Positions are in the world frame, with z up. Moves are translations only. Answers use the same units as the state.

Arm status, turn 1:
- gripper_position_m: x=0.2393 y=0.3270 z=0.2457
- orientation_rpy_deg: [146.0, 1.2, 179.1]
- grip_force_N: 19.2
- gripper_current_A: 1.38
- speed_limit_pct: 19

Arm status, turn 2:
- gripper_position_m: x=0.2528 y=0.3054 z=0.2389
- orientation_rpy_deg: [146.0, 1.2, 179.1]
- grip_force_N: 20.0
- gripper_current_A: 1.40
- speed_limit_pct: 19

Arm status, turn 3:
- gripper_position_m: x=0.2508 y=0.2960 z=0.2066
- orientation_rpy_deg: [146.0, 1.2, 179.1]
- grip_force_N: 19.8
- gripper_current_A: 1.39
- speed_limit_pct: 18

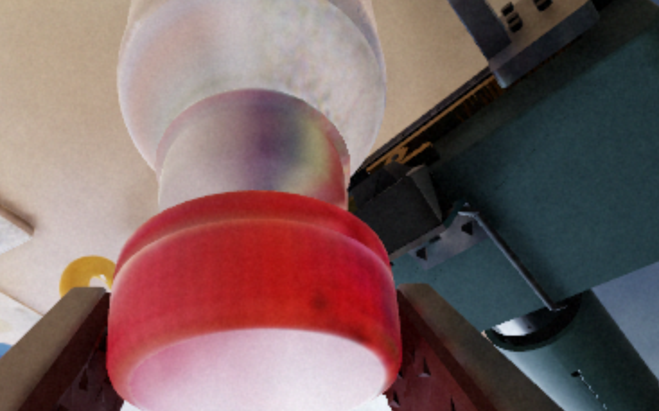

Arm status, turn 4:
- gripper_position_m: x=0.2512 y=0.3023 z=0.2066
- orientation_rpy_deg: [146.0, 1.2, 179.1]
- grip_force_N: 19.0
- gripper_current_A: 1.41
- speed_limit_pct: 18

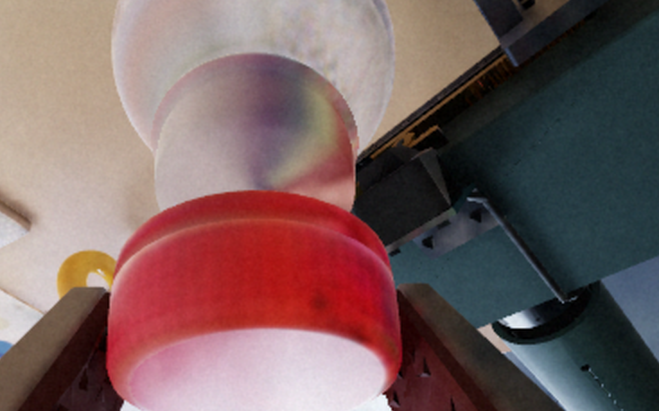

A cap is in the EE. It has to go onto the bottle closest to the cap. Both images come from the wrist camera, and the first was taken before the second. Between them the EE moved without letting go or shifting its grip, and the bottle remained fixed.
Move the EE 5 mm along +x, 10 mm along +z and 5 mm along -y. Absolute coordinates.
x=0.2562 y=0.2973 z=0.2166

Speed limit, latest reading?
18%

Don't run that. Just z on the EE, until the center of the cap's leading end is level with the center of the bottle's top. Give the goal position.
x=0.2512 y=0.3023 z=0.1871
